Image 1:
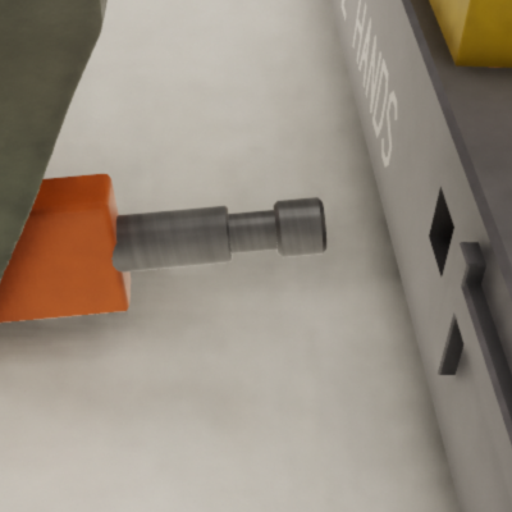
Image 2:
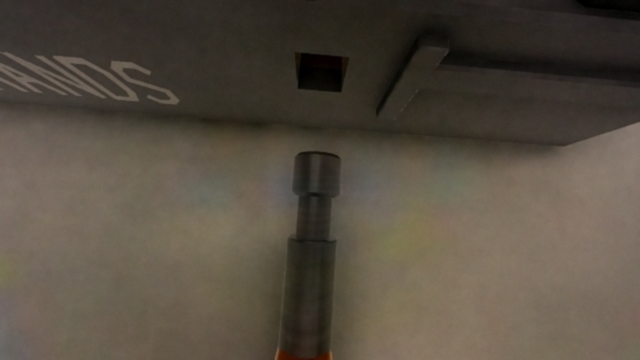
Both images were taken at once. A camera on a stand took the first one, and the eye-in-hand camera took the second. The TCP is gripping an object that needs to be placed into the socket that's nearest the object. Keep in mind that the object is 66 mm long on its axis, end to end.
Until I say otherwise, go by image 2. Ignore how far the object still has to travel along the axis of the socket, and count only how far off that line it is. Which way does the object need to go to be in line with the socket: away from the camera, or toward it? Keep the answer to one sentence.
It needs to go away from the camera.

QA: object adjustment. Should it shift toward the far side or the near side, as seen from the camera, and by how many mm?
Far side, 1.5 mm

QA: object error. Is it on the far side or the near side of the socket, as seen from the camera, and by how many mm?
Near side, 1.5 mm

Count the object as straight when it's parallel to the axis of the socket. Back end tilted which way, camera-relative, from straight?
Away from the camera.
